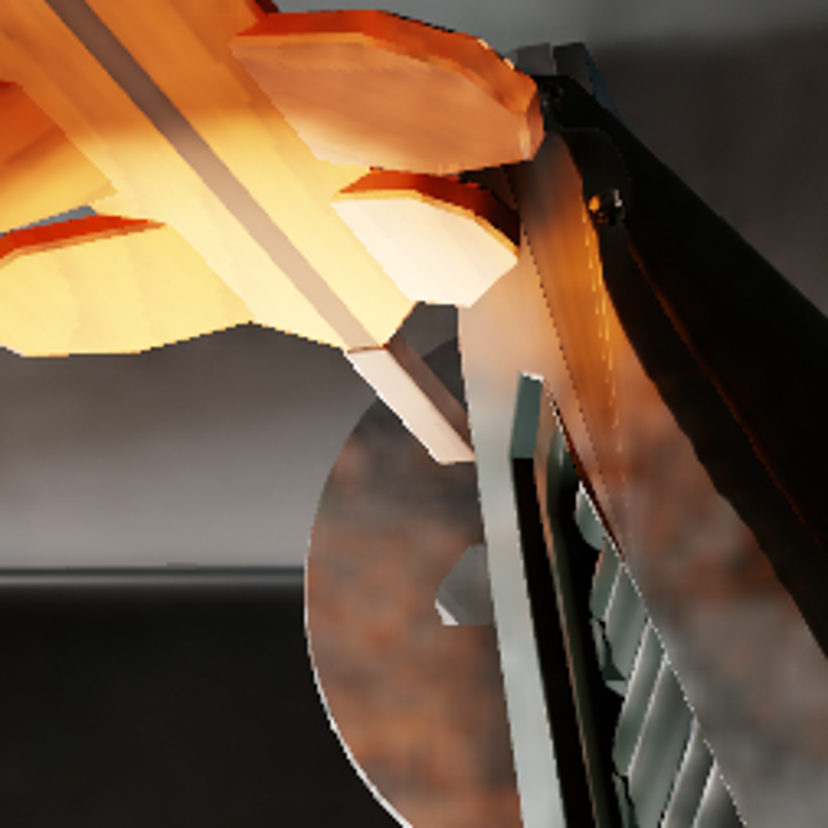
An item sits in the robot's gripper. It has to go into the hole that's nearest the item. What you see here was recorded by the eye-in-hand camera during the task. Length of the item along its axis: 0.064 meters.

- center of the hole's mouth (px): [572, 579]
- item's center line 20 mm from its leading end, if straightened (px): [337, 295]
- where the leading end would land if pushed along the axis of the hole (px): [485, 477]
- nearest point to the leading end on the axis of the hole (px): [548, 549]
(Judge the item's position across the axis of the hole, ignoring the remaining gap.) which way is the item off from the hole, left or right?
left
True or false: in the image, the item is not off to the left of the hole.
False
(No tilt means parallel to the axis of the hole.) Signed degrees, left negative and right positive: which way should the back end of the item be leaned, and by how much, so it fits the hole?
+4°
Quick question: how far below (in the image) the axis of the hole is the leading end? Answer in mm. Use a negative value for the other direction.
-6
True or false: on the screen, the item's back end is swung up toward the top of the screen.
True
